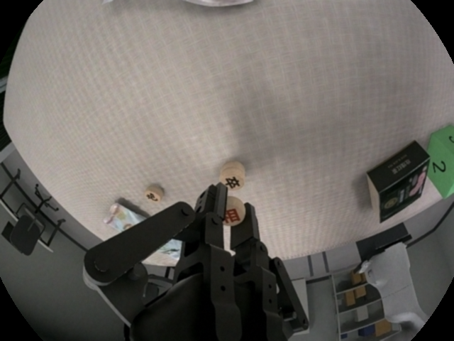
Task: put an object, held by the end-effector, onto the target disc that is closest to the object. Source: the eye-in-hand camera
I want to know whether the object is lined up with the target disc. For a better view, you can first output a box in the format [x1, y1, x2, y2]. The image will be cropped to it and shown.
[180, 140, 280, 240]
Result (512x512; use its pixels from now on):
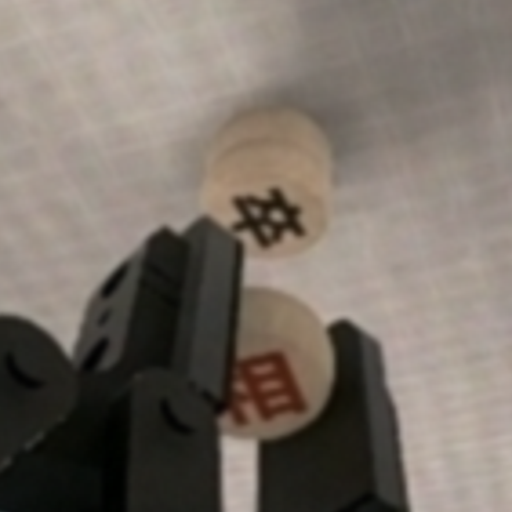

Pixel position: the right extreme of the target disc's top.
(329, 224)

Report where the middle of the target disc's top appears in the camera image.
(265, 219)

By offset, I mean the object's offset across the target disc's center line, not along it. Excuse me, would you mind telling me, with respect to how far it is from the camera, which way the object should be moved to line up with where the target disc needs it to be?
Farther from the camera

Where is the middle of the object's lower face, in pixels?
(252, 341)

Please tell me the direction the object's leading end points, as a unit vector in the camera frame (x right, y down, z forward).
[0.05, -0.49, 0.87]

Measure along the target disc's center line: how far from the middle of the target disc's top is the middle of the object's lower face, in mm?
32 mm

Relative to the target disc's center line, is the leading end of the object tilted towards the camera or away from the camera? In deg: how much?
Away, 11°

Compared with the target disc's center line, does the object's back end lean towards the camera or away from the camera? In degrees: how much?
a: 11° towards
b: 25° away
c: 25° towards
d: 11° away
a

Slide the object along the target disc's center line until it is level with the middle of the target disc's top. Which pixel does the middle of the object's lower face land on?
(264, 201)

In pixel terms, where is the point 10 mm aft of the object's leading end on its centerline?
(250, 386)

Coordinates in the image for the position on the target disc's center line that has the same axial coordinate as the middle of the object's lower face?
(254, 358)

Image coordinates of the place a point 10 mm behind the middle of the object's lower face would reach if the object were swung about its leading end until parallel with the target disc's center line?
(248, 394)

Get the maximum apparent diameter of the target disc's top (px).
127 px

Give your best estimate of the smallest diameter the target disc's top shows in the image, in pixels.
90 px
